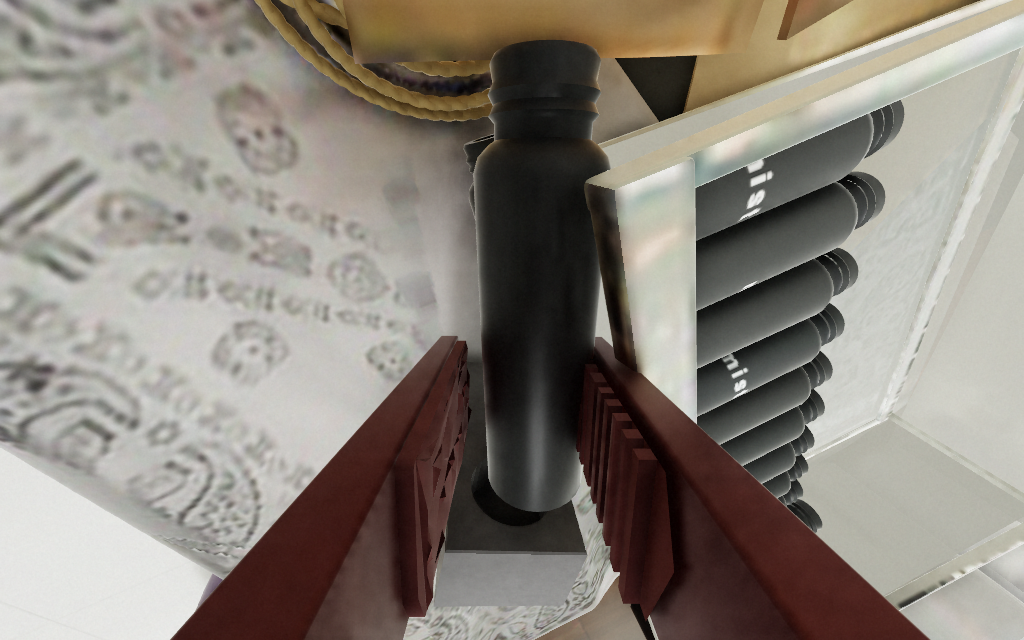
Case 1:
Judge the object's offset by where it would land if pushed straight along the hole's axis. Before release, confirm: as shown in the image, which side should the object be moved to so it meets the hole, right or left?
Left

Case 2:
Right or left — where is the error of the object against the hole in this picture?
Right

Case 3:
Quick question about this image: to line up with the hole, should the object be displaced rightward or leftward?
It should be displaced leftward.

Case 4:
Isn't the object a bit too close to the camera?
Yes

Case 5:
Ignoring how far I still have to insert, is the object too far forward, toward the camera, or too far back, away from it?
It's too far forward.

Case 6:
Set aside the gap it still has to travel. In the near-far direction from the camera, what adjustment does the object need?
Move it farther from the camera.

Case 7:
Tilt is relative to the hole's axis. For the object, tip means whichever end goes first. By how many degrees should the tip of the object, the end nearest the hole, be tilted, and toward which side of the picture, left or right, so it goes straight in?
12.1° to the left

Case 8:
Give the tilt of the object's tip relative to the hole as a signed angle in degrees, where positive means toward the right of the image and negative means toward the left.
+12.1°

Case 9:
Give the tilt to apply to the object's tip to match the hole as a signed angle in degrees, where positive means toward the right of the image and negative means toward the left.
-12.1°
